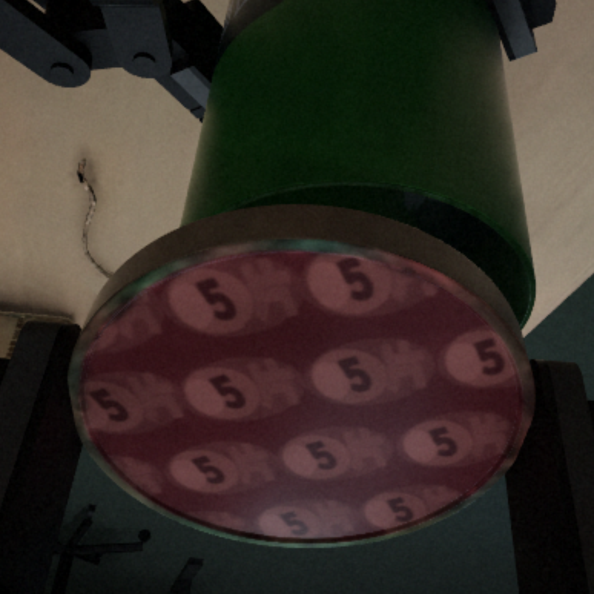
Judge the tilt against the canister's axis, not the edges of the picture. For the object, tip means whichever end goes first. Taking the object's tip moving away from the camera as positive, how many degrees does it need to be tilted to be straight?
-15°
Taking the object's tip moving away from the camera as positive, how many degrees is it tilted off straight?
15°
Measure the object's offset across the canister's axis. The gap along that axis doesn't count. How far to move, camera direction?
5.6 mm away from the camera.
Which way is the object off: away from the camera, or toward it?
toward
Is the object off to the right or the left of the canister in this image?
The left
